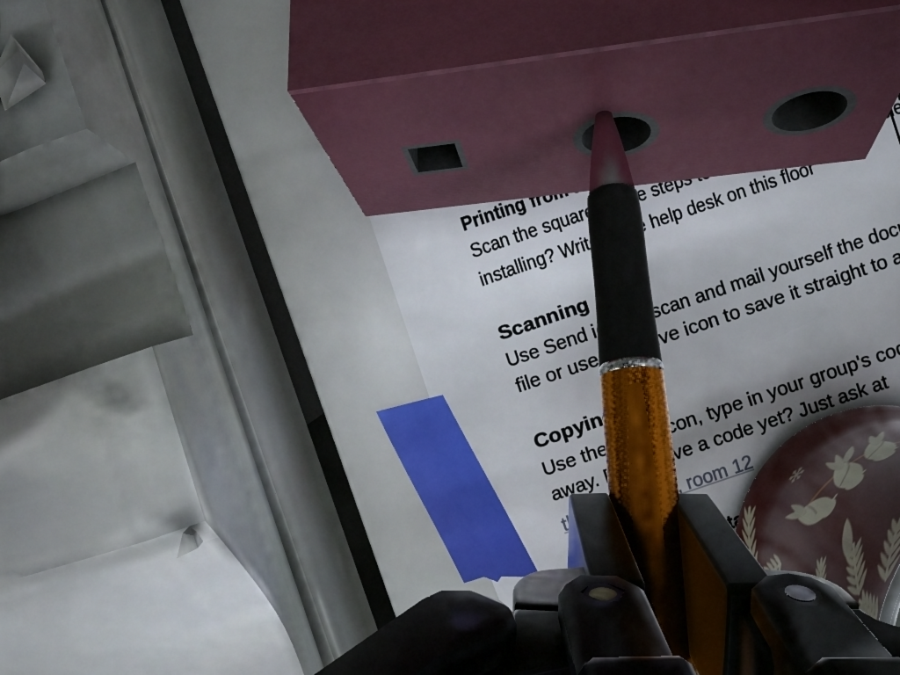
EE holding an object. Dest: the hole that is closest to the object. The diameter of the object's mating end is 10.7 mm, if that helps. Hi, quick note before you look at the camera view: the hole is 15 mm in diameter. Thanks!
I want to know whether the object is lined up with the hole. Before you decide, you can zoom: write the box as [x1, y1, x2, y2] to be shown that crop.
[390, 40, 700, 350]
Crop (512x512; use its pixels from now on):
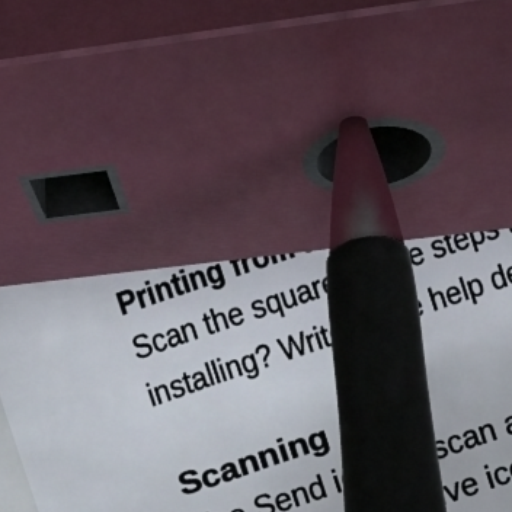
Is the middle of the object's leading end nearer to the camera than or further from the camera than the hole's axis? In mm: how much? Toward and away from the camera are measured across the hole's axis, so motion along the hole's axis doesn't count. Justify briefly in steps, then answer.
Leading end at (353, 123), hole at (373, 158)
Gap along the axis ≈ 0.6 mm
Pushed straight in, it lands at (352, 119)
Its miss has a component of 41.7 px nearer to the camera
Scale that way ≈ 4.11 px/mm
Offset = 41.7 / 4.11 = 10.1 mm
Answer: nearer, 10.1 mm
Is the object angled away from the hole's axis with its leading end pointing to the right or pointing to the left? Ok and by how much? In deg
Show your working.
Leading end at (353, 123)
30 mm back along its center line: (376, 342)
If it were straight, that would be at (375, 340)
The difference has a component of 0.6 px to the right
At about 8.51 px/mm, that's 0.6 / 8.51 = 0.1 mm
Its back end leans asin(0.1 / 30) = 0° that way
Answer: 0 degrees
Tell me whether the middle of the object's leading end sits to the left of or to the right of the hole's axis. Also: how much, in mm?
left, 2.1 mm
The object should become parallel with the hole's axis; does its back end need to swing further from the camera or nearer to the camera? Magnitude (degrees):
nearer, 1 degree
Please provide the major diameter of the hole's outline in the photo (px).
116 px
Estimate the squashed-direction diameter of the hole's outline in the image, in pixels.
59 px
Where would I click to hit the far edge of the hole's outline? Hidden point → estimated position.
(376, 186)
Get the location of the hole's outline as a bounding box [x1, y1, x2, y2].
[316, 126, 431, 187]
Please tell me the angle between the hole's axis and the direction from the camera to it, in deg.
59 degrees
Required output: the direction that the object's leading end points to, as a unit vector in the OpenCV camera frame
[-0.04, -0.95, 0.30]
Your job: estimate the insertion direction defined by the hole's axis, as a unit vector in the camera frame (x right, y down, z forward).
[-0.03, -0.95, 0.32]
